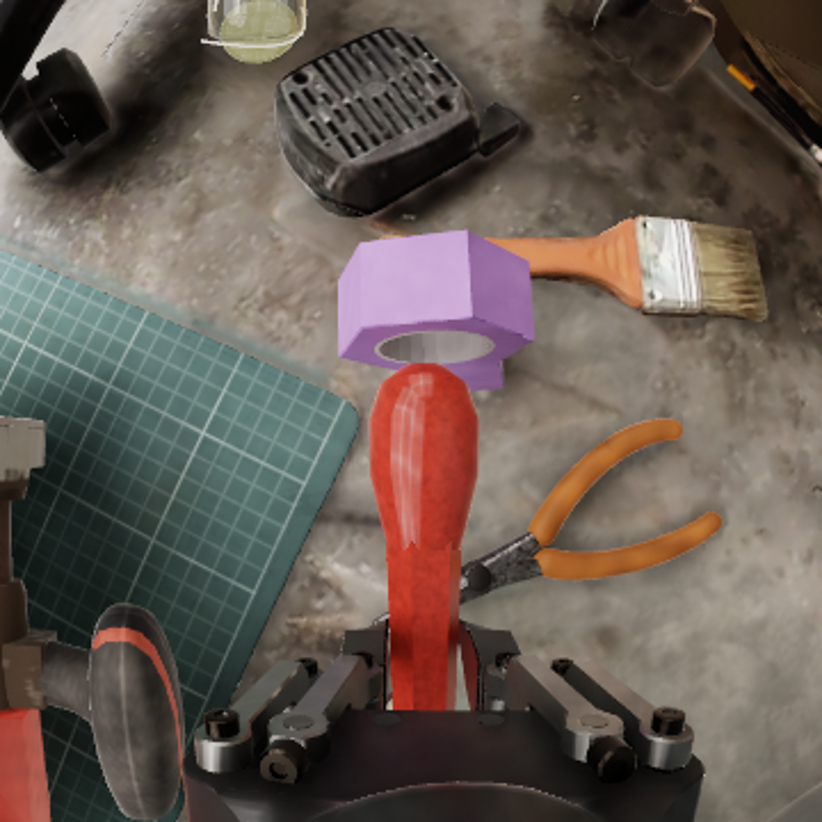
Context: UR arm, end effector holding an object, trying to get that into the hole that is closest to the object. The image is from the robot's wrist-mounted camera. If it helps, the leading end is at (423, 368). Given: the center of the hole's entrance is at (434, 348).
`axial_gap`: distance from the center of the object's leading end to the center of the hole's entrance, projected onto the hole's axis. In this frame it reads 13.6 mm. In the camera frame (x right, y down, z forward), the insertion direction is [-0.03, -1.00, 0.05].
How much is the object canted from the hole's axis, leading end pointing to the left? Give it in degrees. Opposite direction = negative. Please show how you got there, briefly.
Leading end at (423, 368)
50 mm back along its center line: (424, 525)
If it were straight, that would be at (429, 525)
The difference has a component of 4.7 px to the left
At about 3.22 px/mm, that's 4.7 / 3.22 = 1.5 mm
Its back end leans asin(1.5 / 50) = 2° that way, so its leading end points to the right
=> -2
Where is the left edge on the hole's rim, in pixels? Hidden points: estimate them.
(379, 350)
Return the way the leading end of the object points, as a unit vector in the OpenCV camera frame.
[0.00, -1.00, 0.04]
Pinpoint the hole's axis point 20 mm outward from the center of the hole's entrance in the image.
(436, 403)
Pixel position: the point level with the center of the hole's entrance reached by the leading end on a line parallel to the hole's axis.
(422, 328)
